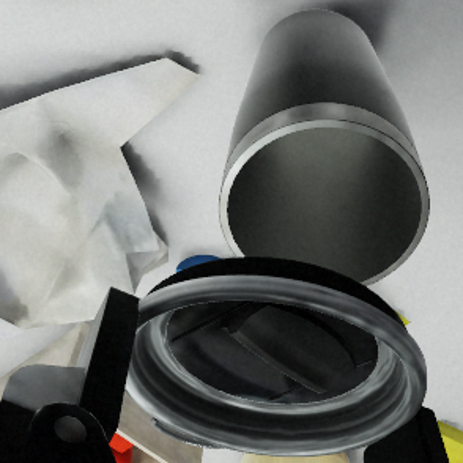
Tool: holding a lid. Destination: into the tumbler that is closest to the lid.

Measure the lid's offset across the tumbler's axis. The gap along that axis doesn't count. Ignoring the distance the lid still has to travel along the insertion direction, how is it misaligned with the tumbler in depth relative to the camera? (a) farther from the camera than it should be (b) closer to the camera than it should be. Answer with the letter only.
b
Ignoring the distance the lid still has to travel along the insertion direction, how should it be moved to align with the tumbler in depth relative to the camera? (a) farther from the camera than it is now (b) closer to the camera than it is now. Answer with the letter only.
a
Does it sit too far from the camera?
No.
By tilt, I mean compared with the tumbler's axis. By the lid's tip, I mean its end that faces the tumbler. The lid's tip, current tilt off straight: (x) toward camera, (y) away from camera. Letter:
x
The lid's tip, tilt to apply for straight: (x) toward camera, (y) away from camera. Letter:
y
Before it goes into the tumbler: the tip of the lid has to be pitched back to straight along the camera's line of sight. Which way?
Away from the lens
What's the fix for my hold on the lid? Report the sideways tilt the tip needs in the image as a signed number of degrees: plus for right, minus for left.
-5°
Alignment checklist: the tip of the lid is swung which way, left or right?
right
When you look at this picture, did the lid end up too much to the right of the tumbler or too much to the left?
left
